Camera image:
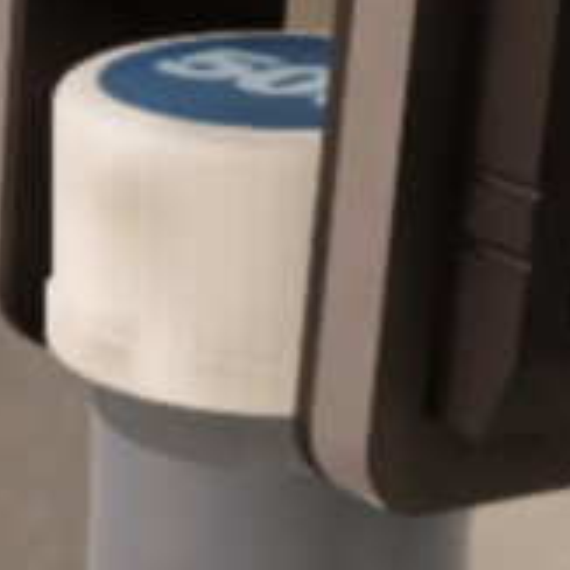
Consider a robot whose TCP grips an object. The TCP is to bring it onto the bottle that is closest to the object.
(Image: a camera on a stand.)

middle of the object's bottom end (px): [285, 335]
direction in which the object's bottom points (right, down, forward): [0.00, 0.95, 0.32]
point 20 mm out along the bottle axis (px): [284, 99]
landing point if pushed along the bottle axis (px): [285, 387]
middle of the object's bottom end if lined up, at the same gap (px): [282, 337]
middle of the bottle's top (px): [281, 389]
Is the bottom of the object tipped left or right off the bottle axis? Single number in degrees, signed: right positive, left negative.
-1
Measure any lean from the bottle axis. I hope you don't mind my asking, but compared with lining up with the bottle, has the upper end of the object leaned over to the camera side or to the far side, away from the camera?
Far side
